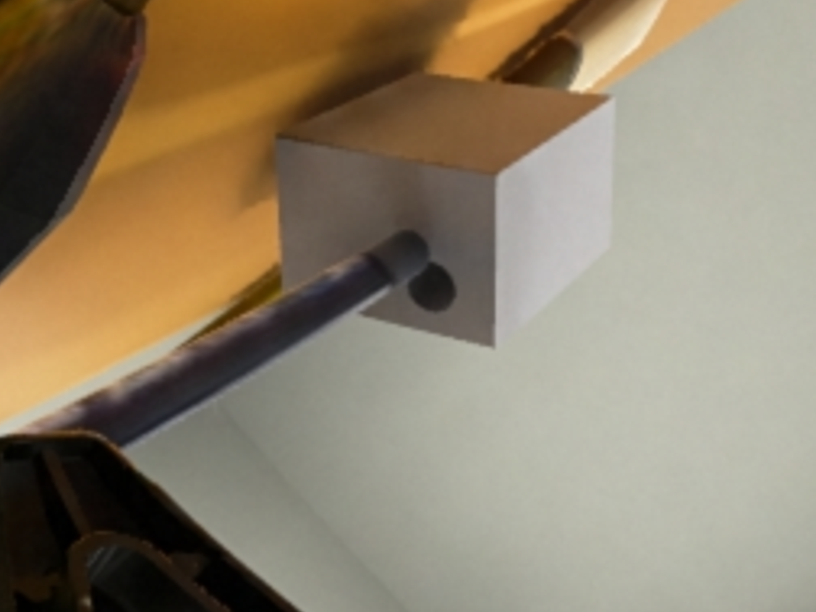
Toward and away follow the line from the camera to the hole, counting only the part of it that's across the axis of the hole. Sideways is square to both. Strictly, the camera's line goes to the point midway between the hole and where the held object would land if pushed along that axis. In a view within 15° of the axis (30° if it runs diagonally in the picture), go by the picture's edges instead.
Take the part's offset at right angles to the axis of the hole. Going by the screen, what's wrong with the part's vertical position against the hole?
It's high
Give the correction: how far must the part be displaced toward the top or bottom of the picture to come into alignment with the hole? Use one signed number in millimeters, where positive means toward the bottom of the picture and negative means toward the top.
+6.2 mm
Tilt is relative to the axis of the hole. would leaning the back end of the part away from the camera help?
yes
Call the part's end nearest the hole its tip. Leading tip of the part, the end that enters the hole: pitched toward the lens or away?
Away
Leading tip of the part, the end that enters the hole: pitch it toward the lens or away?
Toward the lens
